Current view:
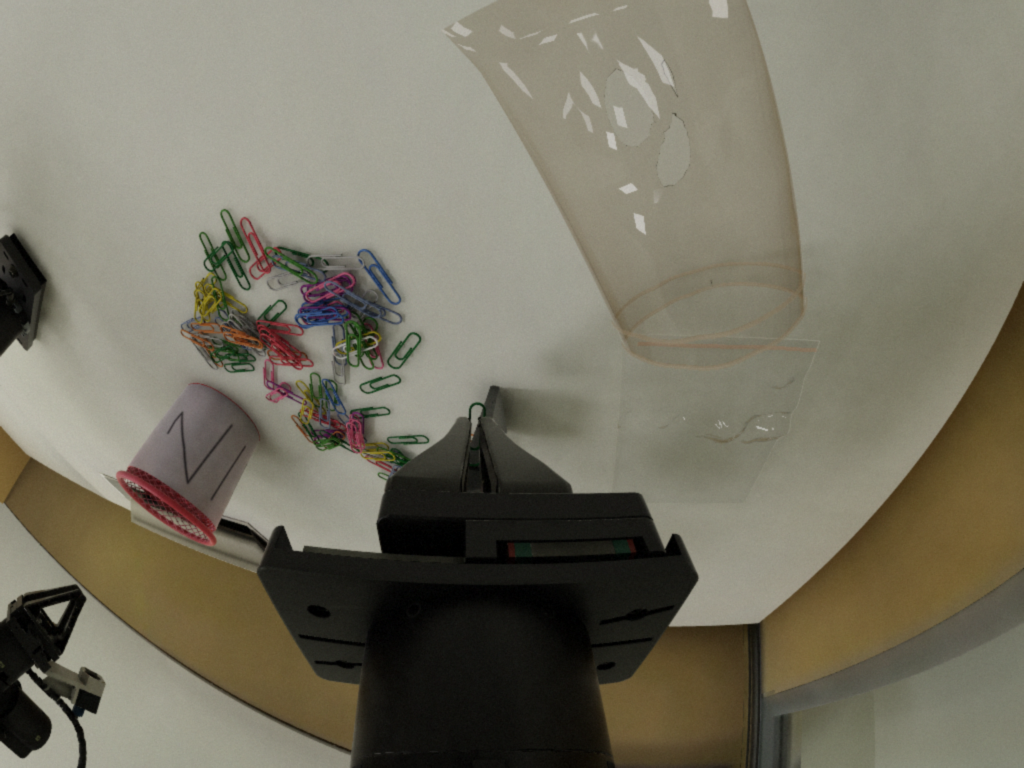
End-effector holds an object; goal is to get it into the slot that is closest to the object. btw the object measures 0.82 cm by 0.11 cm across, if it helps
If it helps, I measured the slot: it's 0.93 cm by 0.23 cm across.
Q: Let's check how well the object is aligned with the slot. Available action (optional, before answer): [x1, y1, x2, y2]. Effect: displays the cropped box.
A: [420, 400, 520, 500]
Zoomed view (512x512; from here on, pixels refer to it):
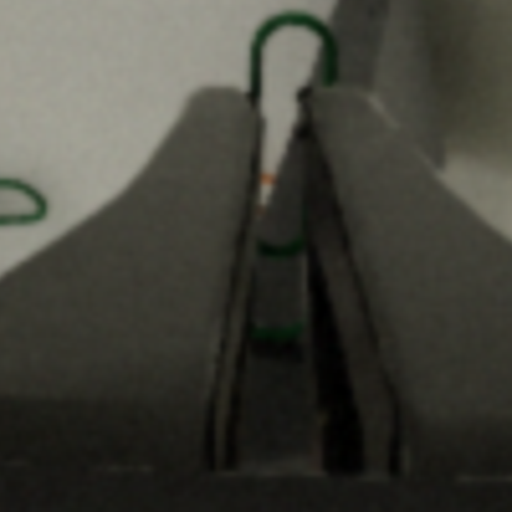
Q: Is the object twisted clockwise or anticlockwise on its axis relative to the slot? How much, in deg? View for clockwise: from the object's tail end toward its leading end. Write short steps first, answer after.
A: Across its leading end, its midline runs from (237, 337) to (309, 340)
Matched to the slot, that would run from (239, 333) to (308, 345)
So it's rolled about 14° anticlockwise
Answer: Anticlockwise, 14 degrees
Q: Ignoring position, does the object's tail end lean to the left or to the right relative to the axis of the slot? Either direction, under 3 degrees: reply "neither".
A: Right
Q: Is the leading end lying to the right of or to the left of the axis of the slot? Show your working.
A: Leading end at (273, 339), slot at (263, 347)
Gap along the axis ≈ 0.5 mm
Pushed straight in, it lands at (274, 342)
Its miss has a component of 12.1 px to the right
Scale that way ≈ 11.6 px/mm
Offset = 12.1 / 11.6 = 1.0 mm
Answer: Right
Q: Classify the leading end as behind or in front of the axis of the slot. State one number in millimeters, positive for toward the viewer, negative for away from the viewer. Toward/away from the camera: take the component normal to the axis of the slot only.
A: -0.2
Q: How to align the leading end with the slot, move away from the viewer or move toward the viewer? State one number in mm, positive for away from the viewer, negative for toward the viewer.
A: -0.2
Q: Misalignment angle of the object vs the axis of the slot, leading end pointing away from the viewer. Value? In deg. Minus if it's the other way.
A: -18
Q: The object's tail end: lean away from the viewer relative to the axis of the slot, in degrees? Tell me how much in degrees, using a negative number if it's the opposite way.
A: 18
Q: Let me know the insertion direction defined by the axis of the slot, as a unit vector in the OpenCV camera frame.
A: [0.10, 0.71, 0.70]
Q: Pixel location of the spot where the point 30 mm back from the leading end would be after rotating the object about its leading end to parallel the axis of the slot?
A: (207, 115)
